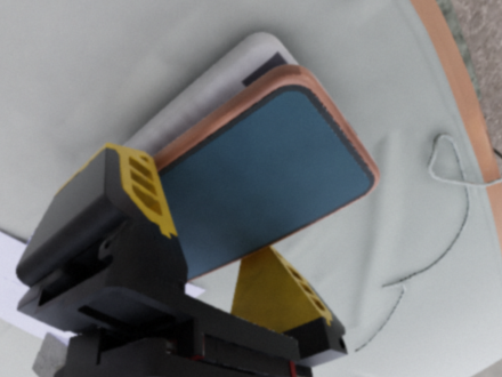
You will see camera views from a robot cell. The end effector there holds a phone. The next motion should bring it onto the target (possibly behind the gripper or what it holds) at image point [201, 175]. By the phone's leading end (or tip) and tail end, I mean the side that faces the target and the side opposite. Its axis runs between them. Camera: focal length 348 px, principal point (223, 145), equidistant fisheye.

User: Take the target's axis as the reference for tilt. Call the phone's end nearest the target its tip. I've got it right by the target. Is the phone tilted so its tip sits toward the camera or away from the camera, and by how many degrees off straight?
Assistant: Tip toward the camera, 6°

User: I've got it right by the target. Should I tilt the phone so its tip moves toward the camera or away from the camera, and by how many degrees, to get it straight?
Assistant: Tip away from the camera, 6°

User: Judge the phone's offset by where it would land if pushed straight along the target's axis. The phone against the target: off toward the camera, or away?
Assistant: away

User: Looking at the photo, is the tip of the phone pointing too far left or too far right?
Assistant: It's pointing too far right.

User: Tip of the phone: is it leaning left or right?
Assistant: Right.

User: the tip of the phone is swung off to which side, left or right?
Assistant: right
